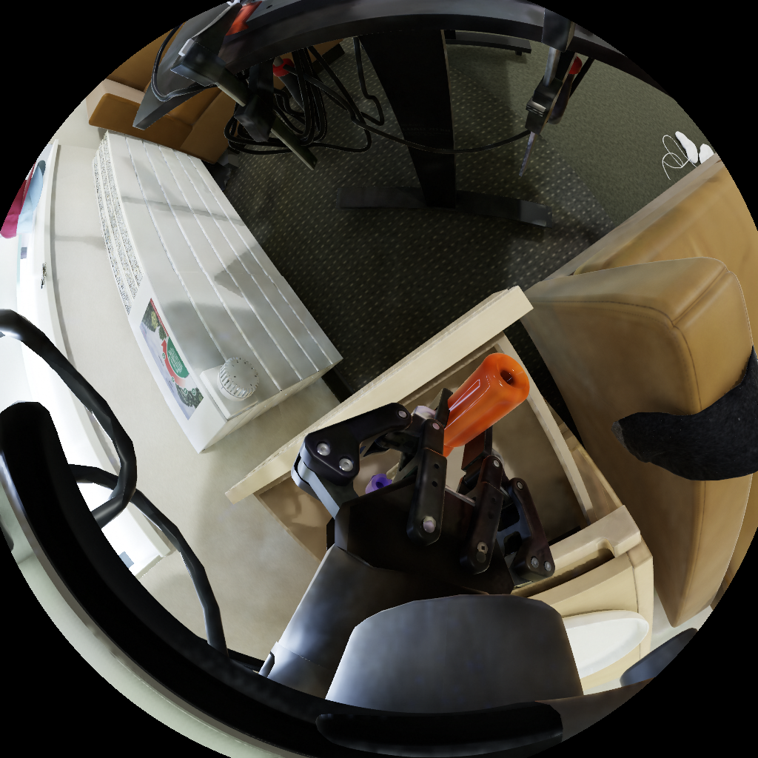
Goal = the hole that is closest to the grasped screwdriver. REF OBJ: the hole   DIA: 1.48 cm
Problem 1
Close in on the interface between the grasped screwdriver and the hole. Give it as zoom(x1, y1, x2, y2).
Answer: zoom(340, 450, 440, 550)
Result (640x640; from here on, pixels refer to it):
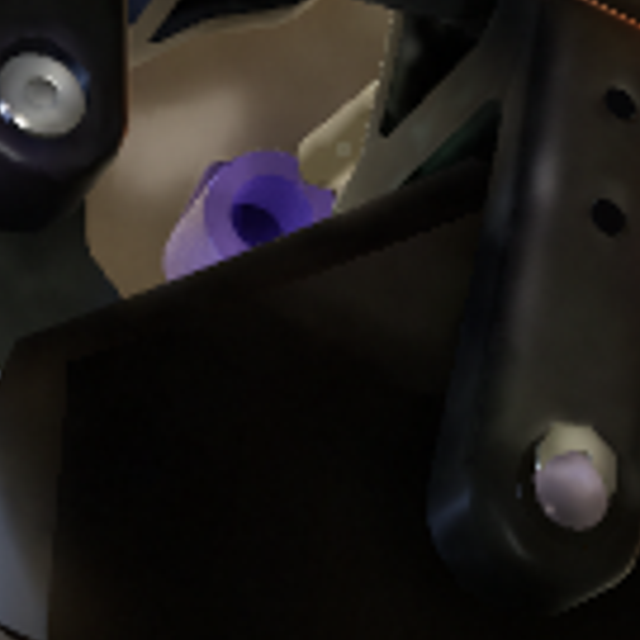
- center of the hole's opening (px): (271, 214)
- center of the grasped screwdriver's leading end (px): (300, 179)
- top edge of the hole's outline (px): (271, 174)
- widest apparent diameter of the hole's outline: 83 px
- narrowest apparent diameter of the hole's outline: 78 px
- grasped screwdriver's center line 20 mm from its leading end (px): (344, 145)
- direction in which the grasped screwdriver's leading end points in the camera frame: [-0.31, 0.56, 0.77]
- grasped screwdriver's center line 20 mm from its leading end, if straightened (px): (330, 146)
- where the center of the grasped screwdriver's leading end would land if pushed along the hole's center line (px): (263, 219)
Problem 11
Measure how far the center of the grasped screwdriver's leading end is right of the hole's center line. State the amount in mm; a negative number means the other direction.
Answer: -1.5
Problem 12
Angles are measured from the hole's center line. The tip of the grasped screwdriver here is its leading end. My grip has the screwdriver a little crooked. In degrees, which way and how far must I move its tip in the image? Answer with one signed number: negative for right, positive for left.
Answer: -7°
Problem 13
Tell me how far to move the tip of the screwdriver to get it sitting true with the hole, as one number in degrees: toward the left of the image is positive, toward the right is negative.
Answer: -7°
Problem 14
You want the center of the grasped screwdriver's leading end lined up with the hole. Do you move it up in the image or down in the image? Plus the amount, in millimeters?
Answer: up, 1.1 mm
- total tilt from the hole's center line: 7°
